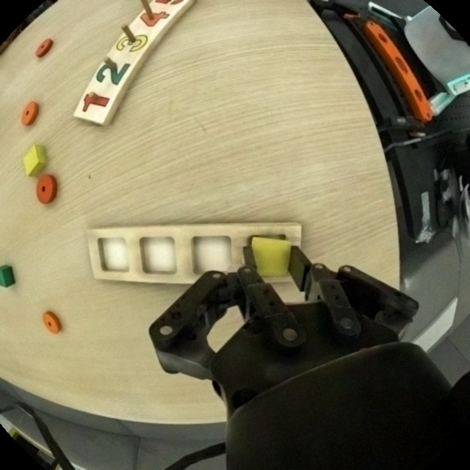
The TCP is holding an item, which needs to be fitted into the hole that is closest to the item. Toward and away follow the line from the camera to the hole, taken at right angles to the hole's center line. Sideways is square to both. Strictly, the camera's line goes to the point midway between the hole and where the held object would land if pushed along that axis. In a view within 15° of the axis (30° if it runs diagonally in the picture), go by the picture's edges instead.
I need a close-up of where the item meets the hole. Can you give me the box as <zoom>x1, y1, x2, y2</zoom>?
<zoom>230, 200, 330, 300</zoom>
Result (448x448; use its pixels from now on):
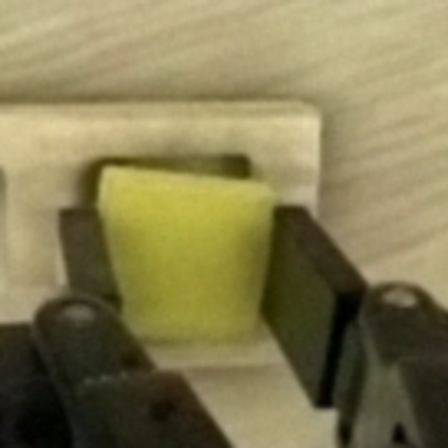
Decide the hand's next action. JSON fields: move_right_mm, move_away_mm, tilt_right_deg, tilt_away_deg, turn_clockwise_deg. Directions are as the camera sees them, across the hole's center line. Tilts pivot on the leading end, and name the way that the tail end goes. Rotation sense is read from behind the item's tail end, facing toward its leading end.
{"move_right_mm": 0.4, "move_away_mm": 2.3, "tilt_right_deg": -1, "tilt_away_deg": -4, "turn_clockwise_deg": -8}
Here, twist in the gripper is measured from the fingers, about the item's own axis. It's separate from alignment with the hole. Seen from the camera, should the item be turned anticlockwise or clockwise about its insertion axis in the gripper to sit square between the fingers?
Anticlockwise
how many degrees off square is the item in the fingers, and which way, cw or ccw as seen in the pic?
7° cw
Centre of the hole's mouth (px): (173, 244)
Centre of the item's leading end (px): (173, 247)
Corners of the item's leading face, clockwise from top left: (102, 163), (265, 181), (237, 324), (79, 312)
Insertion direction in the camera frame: [0.00, -0.17, 0.98]
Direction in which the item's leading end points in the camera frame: [-0.05, -0.22, 0.97]
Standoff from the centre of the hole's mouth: 8.6 mm
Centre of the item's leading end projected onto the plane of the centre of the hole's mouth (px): (166, 236)
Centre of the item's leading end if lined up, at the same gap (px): (180, 256)
